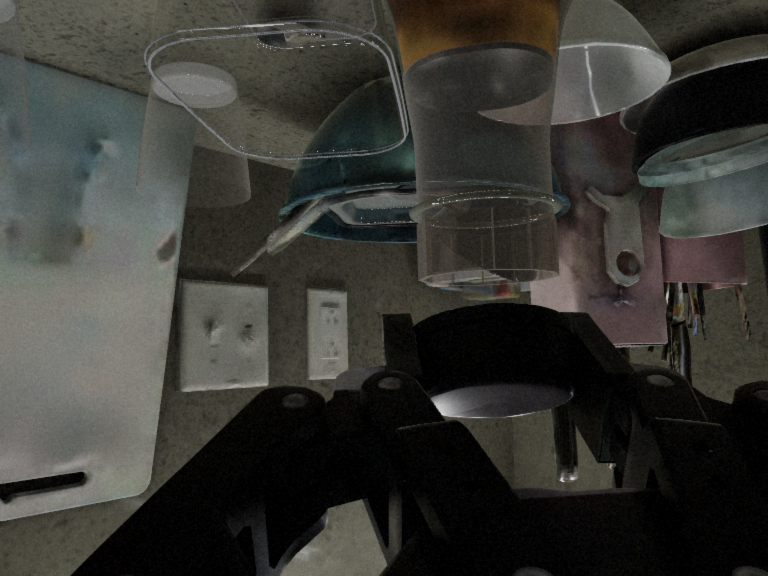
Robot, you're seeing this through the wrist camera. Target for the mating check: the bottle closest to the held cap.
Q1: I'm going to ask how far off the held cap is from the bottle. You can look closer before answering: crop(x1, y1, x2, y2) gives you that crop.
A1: crop(310, 170, 590, 450)
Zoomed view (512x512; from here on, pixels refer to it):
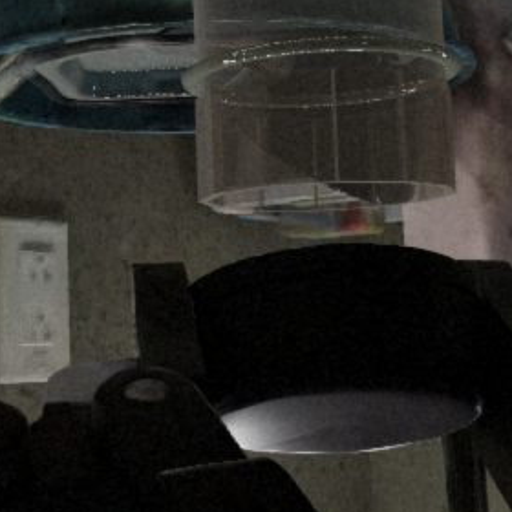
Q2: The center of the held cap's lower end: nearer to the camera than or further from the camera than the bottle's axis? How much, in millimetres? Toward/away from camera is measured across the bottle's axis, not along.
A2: Can't tell exactly from this view: probably between 7.0 mm nearer and 3.0 mm further. I'd look again from closer, or from another side.
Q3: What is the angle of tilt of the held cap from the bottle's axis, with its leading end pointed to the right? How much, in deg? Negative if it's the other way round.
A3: -3
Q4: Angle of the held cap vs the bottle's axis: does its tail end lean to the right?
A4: yes
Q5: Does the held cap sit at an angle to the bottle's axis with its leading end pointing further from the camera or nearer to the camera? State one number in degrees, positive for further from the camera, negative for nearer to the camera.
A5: 18
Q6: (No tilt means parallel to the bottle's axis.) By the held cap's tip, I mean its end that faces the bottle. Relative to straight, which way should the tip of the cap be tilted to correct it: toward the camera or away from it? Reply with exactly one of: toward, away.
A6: toward
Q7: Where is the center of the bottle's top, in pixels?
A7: [325, 197]
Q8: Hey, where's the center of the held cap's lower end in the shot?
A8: [325, 299]
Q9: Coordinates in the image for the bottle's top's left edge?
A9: [200, 203]
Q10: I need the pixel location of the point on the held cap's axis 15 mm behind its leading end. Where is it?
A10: [336, 404]
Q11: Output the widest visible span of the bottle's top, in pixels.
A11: 256 px
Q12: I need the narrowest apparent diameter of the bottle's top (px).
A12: 28 px
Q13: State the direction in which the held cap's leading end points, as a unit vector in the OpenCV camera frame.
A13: [-0.02, -0.91, 0.41]
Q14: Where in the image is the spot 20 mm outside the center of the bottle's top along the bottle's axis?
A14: [331, 341]
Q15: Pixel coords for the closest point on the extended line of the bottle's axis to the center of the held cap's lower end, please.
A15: [330, 298]
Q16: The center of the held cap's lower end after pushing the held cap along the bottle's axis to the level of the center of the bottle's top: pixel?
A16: [321, 198]
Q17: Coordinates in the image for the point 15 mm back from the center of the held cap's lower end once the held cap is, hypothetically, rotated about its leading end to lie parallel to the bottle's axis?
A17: [330, 408]
